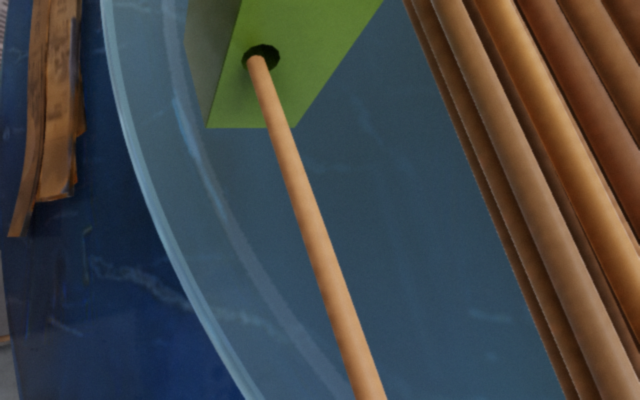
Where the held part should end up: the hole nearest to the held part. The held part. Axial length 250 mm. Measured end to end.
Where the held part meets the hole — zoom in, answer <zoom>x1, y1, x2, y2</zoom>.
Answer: <zoom>170, 0, 320, 150</zoom>
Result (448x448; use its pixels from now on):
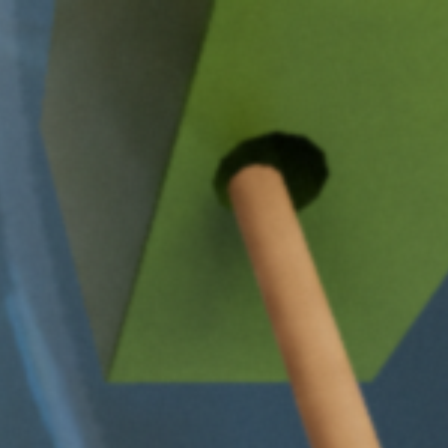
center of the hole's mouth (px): [272, 179]

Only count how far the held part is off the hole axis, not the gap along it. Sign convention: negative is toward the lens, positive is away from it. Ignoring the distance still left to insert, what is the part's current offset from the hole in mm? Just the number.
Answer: -3

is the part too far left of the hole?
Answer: yes

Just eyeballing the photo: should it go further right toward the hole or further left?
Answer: It should go further right.
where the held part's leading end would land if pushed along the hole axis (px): [247, 163]

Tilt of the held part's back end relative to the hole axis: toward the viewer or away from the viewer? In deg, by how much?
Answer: away, 2°

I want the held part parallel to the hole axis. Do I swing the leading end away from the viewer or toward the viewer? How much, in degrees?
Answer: away, 2°
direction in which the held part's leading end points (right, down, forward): [-0.33, -0.92, 0.22]
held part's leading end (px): [253, 179]
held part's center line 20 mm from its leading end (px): [317, 366]
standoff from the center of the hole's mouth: 2 mm

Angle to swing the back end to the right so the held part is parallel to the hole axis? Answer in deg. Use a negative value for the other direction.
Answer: -1
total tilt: 2°
